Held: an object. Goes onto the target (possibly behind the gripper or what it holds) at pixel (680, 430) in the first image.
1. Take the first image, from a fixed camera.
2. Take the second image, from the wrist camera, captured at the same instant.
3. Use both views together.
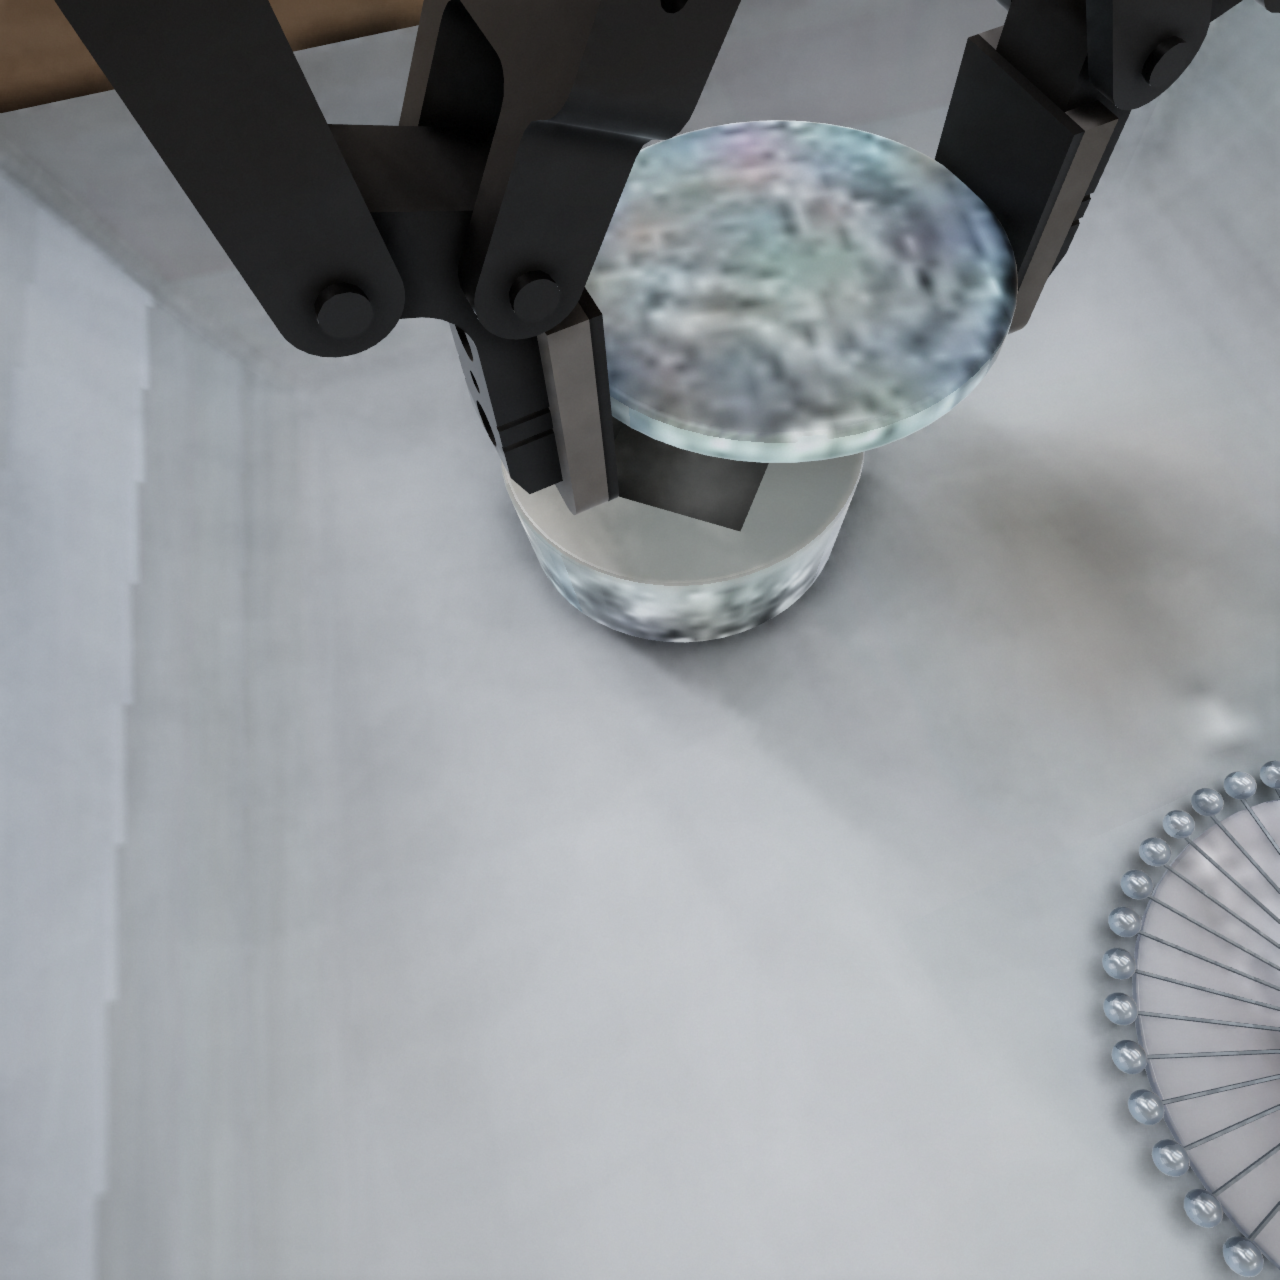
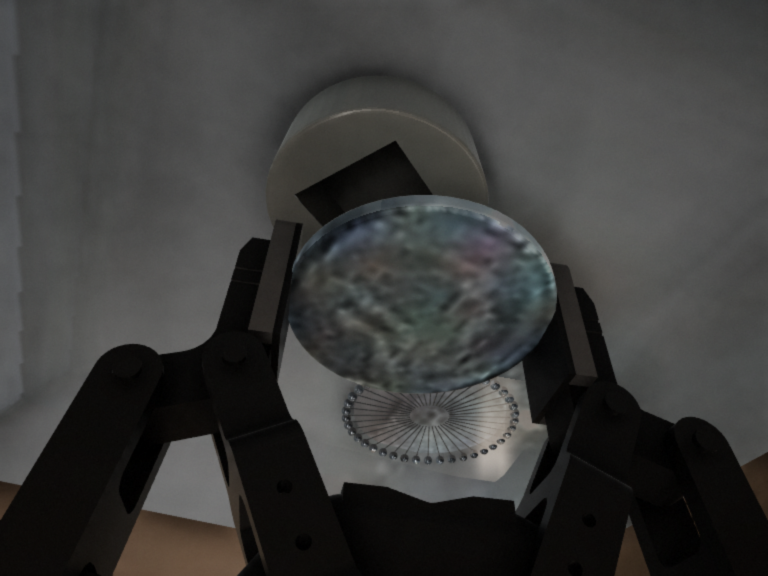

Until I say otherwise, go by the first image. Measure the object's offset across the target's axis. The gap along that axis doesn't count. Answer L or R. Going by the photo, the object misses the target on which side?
R
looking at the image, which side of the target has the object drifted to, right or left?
right
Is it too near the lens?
No
